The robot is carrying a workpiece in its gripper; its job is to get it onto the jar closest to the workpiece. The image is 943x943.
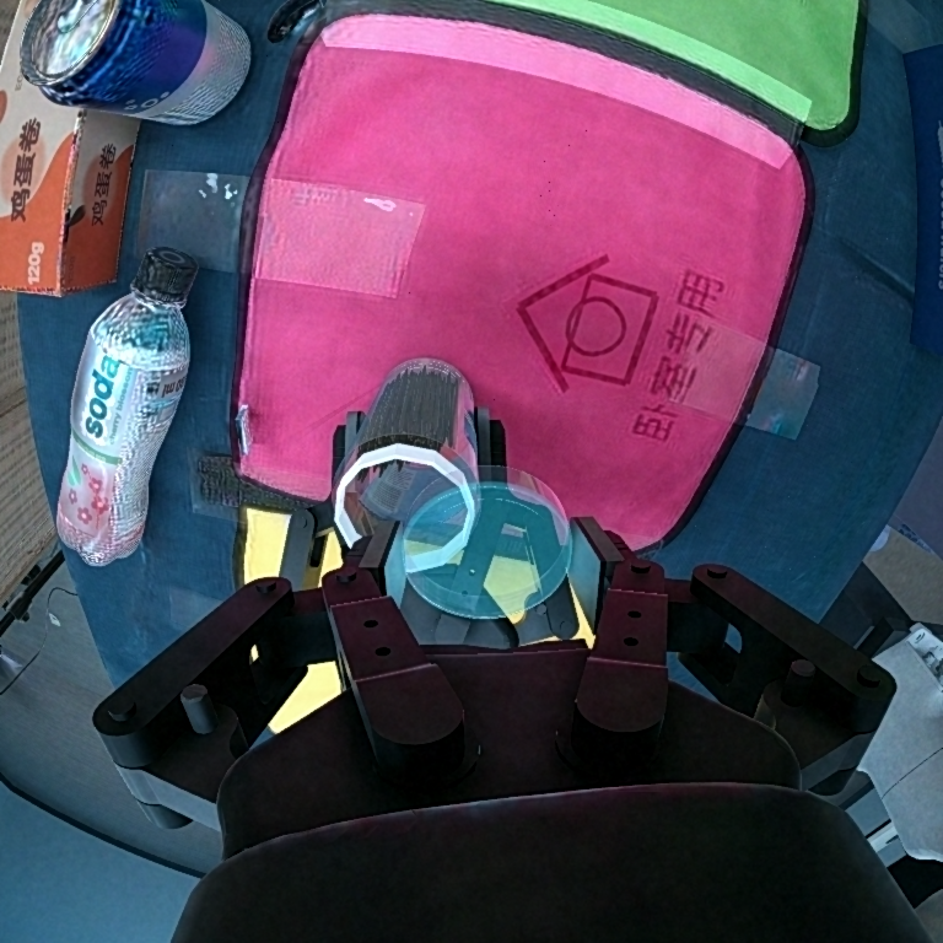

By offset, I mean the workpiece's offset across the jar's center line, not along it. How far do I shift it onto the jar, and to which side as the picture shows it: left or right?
28.2 mm to the left

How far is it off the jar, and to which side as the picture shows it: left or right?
28.2 mm to the right

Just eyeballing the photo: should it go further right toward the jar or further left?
It should go further left.

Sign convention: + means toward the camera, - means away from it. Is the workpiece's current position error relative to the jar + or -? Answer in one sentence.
The error is -.

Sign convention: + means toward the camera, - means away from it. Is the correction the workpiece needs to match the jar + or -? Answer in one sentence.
The correction is +.
